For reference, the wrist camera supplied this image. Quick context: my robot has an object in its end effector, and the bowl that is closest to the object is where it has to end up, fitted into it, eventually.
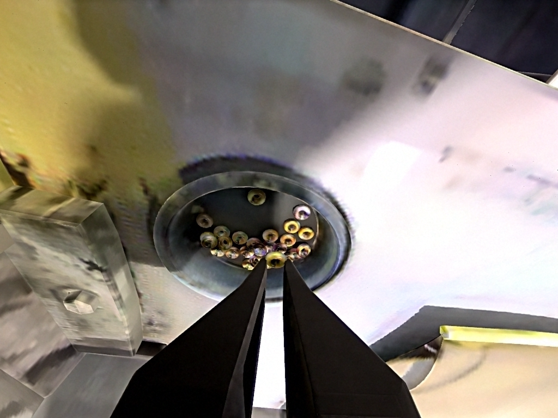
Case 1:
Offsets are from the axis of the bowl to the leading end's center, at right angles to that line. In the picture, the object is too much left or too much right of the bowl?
Too much right

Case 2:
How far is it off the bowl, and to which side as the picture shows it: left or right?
12 mm to the right

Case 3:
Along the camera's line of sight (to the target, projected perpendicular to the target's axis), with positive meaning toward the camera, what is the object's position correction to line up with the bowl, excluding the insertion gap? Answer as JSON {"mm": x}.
{"mm": -18}

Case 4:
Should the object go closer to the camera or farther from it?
Farther

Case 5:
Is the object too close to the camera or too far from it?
Too close
